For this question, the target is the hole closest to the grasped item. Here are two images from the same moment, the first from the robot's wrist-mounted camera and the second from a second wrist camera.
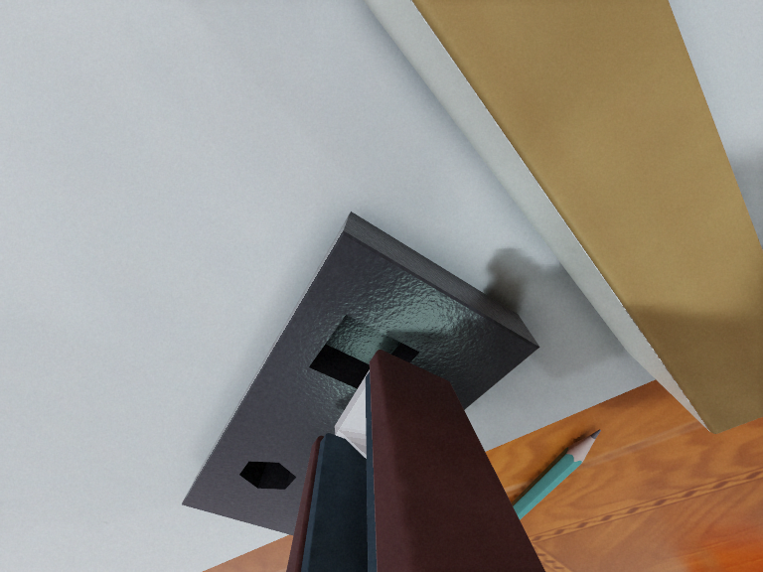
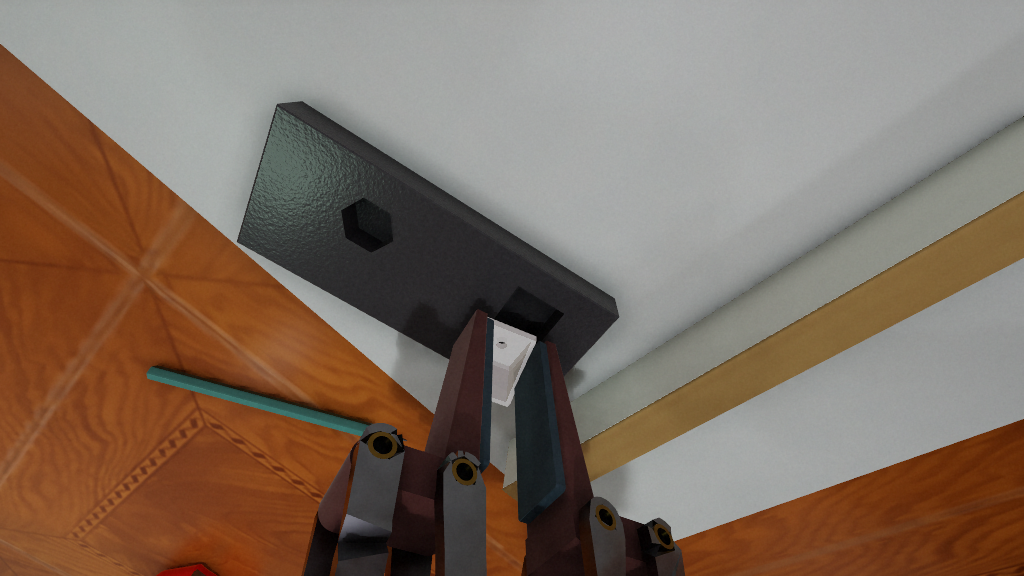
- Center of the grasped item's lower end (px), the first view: (388, 405)
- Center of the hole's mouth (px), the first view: (363, 359)
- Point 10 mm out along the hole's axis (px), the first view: (360, 389)
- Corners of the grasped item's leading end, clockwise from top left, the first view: (370, 368), (440, 385), (402, 436), (334, 426)
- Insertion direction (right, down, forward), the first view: [0.02, -0.50, 0.87]
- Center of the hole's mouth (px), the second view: (525, 320)
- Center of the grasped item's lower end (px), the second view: (500, 343)
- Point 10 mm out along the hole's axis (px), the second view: (523, 333)
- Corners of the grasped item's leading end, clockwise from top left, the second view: (487, 316), (536, 336), (510, 366), (465, 349)
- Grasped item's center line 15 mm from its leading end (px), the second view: (496, 373)
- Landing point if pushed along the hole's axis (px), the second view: (502, 333)
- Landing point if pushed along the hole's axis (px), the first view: (388, 385)
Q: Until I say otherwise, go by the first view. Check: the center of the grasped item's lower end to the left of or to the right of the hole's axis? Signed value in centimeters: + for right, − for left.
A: 0.74
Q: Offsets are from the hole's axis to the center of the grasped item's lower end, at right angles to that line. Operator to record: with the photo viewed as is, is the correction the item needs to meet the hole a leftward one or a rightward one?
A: Leftward
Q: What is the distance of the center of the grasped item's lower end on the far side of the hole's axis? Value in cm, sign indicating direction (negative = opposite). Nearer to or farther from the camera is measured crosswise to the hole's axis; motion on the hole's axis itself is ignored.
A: 0.95
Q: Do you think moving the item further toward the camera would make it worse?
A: No
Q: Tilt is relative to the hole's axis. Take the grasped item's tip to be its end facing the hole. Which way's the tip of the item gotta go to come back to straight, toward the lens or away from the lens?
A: Toward
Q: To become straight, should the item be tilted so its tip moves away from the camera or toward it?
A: It should be tilted so its tip moves toward the camera.
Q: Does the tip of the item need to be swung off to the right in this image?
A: Yes.
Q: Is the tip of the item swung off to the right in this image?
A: No.
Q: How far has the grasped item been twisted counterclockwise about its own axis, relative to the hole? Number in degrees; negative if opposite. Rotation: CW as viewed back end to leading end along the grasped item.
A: 4
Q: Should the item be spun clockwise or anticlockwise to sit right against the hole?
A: clockwise
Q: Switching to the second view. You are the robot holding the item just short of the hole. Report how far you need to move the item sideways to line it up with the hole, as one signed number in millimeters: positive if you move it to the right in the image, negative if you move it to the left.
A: +8.5 mm
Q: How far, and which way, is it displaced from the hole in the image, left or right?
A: 8.5 mm left
